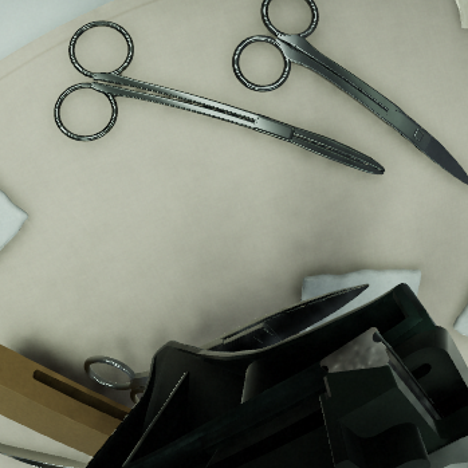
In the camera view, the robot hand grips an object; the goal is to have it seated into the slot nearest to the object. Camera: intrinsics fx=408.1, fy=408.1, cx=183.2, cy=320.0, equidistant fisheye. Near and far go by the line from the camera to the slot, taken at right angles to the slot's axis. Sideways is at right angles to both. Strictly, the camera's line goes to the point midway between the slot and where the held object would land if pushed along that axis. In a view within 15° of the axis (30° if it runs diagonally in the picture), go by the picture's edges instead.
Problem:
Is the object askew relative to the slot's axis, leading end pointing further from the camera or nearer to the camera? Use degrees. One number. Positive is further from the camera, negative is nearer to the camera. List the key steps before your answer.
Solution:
Leading end at [119, 393]
50 mm back along its center line: [180, 368]
If it were straight, that would be at [165, 350]
The difference has a component of 0.7 px nearer to the camera
At about 1.75 px/mm, that's 0.7 / 1.75 = 0.4 mm
Its back end leans asin(0.4 / 50) = 0° that way
=> 0

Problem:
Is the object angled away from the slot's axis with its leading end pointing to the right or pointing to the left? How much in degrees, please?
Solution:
11° left

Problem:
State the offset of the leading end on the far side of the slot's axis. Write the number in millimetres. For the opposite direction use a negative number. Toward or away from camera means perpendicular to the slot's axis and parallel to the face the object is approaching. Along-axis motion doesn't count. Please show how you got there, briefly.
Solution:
Leading end at [119, 393], slot at [84, 398]
Gap along the axis ≈ 5.7 mm
Pushed straight in, it lands at [115, 397]
Its miss has a component of 22.0 px further from the camera
Scale that way ≈ 1.63 px/mm
Offset = 22.0 / 1.63 = 13.5 mm
=> +13.5

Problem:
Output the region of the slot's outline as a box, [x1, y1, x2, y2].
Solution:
[32, 370, 135, 424]

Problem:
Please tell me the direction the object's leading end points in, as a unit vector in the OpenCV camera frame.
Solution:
[-0.64, 0.35, 0.68]

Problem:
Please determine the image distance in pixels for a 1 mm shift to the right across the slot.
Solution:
1.9

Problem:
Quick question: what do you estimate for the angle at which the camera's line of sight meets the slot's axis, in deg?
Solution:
29

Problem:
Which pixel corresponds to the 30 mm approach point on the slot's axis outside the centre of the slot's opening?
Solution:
[105, 375]

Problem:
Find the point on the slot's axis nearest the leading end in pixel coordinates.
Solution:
[88, 394]
